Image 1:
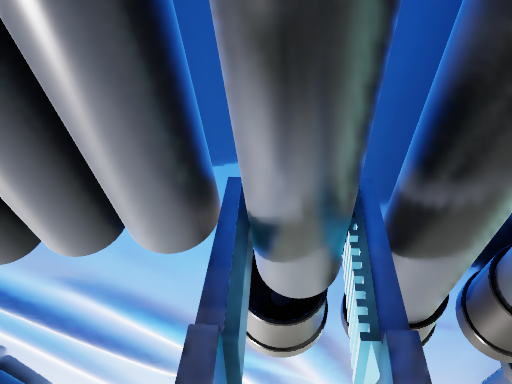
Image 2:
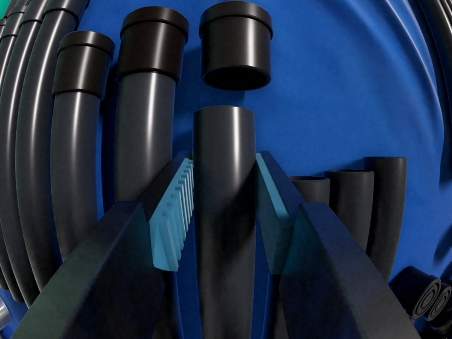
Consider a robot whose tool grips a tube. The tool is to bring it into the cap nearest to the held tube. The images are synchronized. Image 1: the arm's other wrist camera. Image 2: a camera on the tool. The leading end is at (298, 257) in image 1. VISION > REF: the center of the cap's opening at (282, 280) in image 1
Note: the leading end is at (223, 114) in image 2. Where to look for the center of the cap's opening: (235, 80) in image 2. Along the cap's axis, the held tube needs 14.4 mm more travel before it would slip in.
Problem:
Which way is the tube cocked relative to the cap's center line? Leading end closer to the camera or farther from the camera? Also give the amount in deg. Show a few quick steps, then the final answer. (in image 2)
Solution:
If it were straight, the tube would be seen about 78° from end-on
It's seen about 74° from end-on
Its tail end leans 78 - 74 = 4° closer to the camera, so its leading end points farther from the camera
=> farther, 4 deg

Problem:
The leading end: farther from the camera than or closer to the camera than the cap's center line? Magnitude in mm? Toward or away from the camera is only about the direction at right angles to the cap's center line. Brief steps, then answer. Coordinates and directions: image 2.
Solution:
Image 2: leading end at (223, 114), cap at (235, 80)
Image 1: leading end at (298, 257), cap at (282, 280)
Let g be the gap along the axis, d the offset away from image 2's camera, and s the offset to the right in image 2
s ≈ -4.6 mm
In image 2 it looks 14.0 mm out along the axis: 0.93 g + 0.37 d + 0.01 s = 14.0
In image 1 it looks 7.0 mm out along the axis: 0.37 g + 0.93 d - 0.01 s = 7.0
Solving: g = 14.4 mm, d = 1.7 mm
=> farther, 1.7 mm

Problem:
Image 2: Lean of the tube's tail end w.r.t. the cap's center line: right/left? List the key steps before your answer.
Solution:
Leading end at (223, 114)
50 mm back along its center line: (224, 238)
If it were straight, that would be at (221, 235)
The difference has a component of 3.6 px right
At about 2.41 px/mm, that's 3.6 / 2.41 = 1.5 mm
Its tail end leans asin(1.5 / 50) = 2° that way, so its leading end points left
=> right
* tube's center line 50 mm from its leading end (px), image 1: (300, 177)
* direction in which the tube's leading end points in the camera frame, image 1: [0.06, 0.45, 0.89]
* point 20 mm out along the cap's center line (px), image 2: (234, 127)
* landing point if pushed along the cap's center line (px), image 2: (224, 81)
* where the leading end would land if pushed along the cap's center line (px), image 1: (296, 276)

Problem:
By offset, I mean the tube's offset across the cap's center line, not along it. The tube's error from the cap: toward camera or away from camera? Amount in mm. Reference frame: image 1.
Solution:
Away from camera, 1.9 mm.

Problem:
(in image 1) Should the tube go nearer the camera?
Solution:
Yes

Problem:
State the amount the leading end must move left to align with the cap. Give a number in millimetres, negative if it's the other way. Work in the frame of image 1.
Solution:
4.5

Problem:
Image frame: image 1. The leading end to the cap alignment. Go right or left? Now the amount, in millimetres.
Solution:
left, 4.5 mm

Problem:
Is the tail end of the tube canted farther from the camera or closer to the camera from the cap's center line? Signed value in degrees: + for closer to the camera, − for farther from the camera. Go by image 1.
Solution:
4

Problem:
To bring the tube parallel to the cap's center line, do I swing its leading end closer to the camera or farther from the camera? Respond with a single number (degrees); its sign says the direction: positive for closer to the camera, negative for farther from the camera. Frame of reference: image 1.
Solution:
4

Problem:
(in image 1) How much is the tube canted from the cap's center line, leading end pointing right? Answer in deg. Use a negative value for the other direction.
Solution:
1

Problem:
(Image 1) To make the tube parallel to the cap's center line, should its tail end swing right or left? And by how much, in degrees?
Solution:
right, 1 deg
